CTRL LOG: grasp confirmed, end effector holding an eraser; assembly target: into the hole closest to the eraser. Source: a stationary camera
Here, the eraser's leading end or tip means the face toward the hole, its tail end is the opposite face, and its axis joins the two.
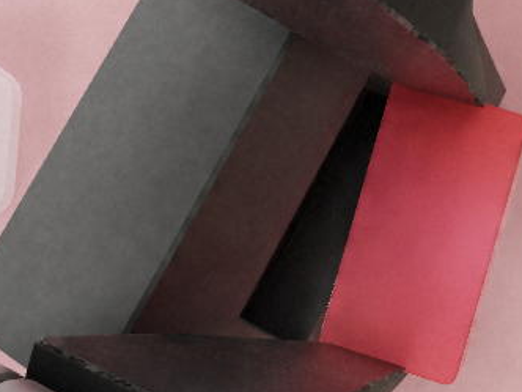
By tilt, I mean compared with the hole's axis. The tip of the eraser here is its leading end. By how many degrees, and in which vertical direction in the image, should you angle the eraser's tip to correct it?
7° up
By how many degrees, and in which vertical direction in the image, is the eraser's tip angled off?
7° down
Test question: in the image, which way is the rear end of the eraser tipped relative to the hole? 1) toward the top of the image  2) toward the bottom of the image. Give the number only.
1
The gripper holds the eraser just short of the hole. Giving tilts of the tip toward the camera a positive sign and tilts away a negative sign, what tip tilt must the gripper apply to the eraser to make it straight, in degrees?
-17°
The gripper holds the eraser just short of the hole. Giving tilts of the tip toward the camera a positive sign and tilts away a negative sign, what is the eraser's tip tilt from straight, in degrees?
+17°
